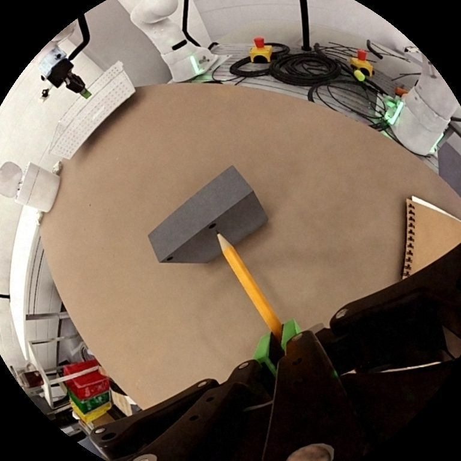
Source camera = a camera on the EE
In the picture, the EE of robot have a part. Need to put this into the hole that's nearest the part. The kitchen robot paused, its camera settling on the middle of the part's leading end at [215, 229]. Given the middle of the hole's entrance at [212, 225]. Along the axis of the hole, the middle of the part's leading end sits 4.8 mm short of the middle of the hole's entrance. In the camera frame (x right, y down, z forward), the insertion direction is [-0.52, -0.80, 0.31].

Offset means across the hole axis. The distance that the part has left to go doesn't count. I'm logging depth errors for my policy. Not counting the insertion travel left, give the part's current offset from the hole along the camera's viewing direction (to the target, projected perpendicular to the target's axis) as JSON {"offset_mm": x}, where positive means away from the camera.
{"offset_mm": -3.4}
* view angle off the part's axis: 69°
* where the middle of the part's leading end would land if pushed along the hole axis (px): [212, 223]
